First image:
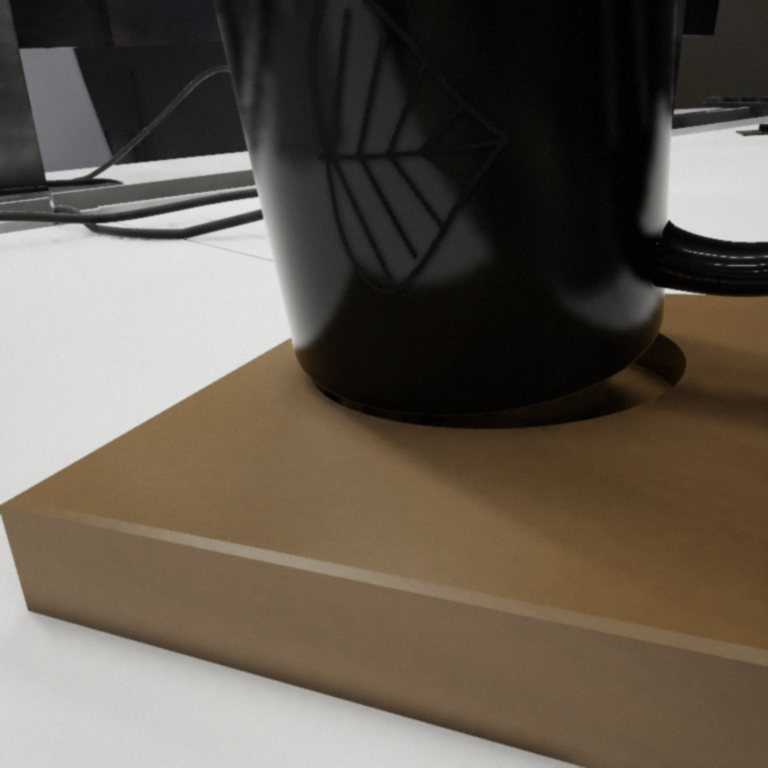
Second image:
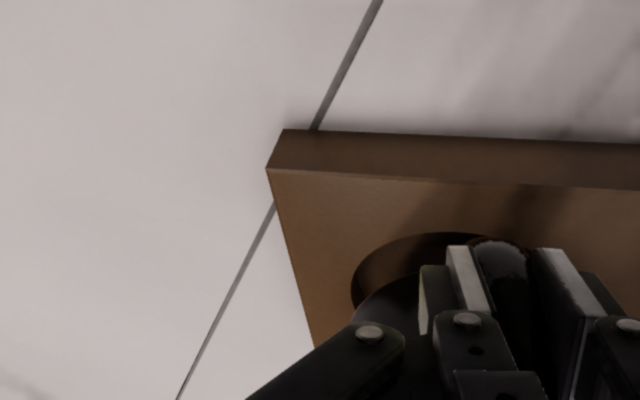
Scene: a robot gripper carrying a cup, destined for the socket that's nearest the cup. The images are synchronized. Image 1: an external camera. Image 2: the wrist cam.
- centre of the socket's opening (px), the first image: [491, 354]
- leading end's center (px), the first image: [472, 320]
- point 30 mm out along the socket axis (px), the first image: [488, 223]
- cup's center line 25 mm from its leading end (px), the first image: [462, 214]
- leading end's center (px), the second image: [461, 336]
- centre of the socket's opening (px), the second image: [463, 310]
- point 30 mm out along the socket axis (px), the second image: [453, 383]
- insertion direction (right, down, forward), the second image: [0.25, -0.70, 0.67]
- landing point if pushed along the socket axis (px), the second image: [463, 317]
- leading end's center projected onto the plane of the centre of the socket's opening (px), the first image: [473, 353]
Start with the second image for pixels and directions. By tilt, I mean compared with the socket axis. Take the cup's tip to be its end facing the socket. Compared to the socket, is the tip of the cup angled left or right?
Left.
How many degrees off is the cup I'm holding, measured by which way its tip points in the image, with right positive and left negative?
-10.5°
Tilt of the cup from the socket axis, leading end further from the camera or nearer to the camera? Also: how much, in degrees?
0.7° further
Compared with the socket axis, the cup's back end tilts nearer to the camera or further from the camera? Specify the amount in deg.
0.7° nearer
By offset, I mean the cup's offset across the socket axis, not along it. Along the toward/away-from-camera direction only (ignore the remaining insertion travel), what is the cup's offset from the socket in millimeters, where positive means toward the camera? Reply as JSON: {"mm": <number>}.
{"mm": -4}
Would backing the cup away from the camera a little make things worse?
Yes
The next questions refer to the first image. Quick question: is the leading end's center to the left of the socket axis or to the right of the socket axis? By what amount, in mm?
4 mm left
